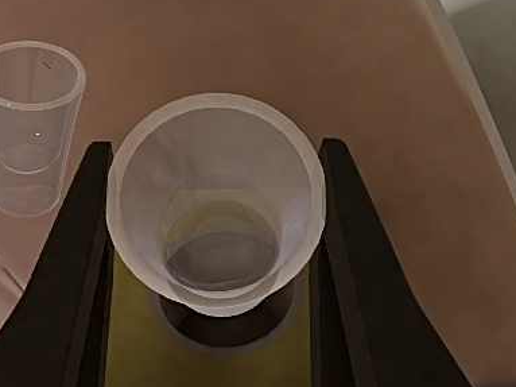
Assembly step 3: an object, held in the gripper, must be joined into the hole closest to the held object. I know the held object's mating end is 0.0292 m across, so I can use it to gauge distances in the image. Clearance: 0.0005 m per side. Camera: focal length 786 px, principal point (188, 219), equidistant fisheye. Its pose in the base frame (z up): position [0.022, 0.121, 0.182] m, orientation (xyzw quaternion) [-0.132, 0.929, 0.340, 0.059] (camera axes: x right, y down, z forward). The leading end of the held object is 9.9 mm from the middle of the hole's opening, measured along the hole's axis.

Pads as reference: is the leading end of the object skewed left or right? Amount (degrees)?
Right, 4 degrees

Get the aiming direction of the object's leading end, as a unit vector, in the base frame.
[-0.11, 0.79, -0.60]

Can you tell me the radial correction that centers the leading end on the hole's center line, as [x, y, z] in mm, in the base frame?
[-0.5, 0.0, 0.6]

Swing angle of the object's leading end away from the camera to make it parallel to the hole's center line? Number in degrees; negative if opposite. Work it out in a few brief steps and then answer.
If it were straight, the object would be seen about 33° from end-on
It's seen about 11° from end-on
Its rear end leans 33 - 11 = 22° towards the camera, so its leading end points away from the camera
Answer: -22

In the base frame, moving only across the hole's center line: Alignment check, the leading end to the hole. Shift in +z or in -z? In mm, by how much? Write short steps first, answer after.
Move right ≈ 0.4 mm, along [-0.93, -0.30, -0.22]
Move away from the camera ≈ -0.7 mm, along [0.29, -0.20, -0.93]
z: 0.4 × -0.22 + -0.7 × -0.93 = 0.6 mm
Answer: +z, 0.6 mm
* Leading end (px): (221, 260)
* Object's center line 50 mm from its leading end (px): (215, 196)
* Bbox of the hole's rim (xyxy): [158, 231, 293, 347]
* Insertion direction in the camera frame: [0.08, 0.58, 0.81]
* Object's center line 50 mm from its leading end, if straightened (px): (206, 94)
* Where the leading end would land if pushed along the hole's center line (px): (224, 284)
